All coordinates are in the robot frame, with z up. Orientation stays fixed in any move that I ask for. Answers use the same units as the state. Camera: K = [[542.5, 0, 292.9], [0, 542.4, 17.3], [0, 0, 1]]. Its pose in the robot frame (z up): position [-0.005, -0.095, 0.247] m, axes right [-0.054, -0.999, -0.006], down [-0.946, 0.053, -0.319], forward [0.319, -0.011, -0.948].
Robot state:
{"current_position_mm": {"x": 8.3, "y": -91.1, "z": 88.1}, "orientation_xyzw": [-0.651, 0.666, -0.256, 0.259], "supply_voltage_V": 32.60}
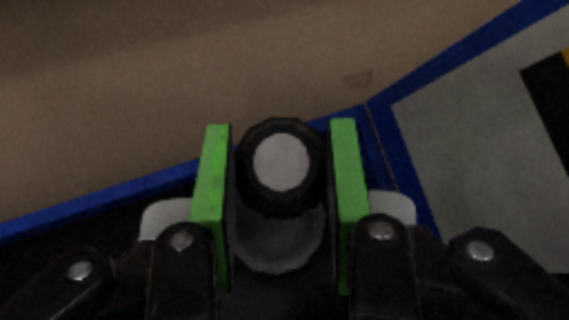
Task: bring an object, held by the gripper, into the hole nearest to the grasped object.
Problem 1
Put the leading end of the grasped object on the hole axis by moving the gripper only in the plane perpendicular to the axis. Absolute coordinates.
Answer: {"x": -6.2, "y": -86.1, "z": 88.1}
